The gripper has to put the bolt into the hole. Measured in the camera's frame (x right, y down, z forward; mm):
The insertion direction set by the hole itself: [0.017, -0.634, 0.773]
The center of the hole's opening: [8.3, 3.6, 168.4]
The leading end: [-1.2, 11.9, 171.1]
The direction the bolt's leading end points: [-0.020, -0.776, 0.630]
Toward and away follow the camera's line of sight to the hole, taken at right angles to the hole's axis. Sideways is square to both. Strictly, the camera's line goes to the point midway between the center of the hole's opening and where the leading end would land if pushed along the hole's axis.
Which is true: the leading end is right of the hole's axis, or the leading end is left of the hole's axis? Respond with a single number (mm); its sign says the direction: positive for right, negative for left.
-10

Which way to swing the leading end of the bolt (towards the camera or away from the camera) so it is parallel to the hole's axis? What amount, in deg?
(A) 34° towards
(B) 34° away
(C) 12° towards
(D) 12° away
D

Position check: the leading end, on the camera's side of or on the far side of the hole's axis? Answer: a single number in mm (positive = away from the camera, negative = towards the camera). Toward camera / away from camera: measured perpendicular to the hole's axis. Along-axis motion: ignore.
8

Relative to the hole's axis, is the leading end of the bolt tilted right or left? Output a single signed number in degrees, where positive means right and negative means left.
-2
